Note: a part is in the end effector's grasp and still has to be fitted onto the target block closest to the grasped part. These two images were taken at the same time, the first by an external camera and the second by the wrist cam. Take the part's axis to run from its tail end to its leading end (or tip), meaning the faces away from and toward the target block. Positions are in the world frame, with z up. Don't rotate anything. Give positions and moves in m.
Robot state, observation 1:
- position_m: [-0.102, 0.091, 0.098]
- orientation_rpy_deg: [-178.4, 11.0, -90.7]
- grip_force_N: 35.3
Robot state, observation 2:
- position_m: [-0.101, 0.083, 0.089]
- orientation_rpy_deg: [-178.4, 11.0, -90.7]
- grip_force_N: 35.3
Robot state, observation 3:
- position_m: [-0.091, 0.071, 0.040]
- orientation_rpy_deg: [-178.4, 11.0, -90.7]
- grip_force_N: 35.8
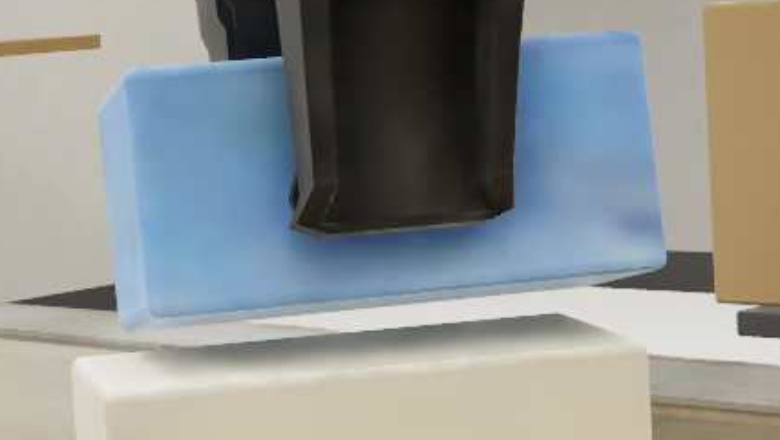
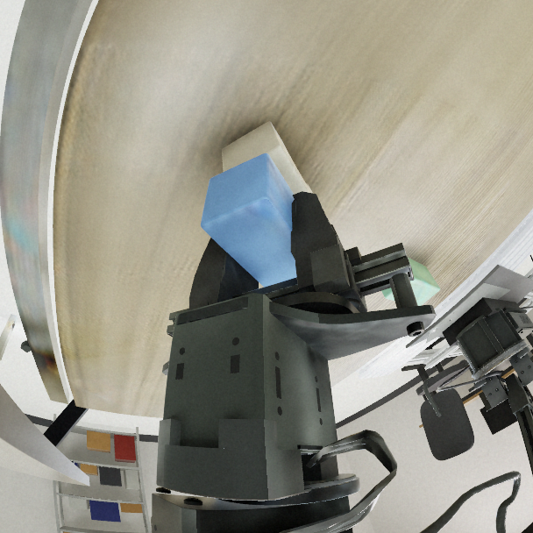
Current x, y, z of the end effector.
[-0.091, 0.071, 0.040]

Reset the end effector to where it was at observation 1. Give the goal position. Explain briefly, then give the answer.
Now at [-0.091, 0.071, 0.040]
Move by [-0.011, 0.020, 0.058]
x: -0.091 - 0.011 = -0.102
y: 0.071 + 0.020 = 0.091
z: 0.040 + 0.058 = 0.098
Final answer: [-0.102, 0.091, 0.098]
